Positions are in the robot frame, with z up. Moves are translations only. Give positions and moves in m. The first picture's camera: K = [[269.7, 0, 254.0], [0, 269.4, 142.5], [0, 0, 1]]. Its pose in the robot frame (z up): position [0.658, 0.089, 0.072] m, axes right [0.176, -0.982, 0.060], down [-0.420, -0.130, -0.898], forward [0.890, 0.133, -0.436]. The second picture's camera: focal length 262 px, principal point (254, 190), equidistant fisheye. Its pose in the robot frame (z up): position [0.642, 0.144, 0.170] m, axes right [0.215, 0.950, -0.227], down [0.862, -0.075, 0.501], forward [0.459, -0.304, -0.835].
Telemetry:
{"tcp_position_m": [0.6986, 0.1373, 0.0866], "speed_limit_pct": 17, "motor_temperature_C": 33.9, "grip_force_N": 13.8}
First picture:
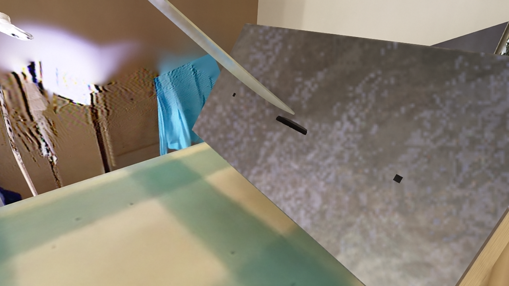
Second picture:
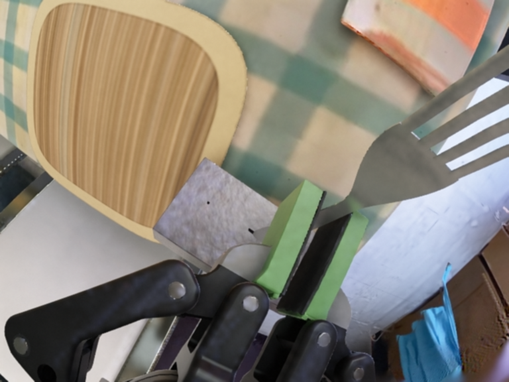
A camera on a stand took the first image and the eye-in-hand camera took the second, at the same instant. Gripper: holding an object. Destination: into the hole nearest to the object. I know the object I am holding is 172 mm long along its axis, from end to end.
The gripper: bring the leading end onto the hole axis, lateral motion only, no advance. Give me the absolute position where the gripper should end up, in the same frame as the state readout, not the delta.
[0.6963, 0.1374, 0.0837]
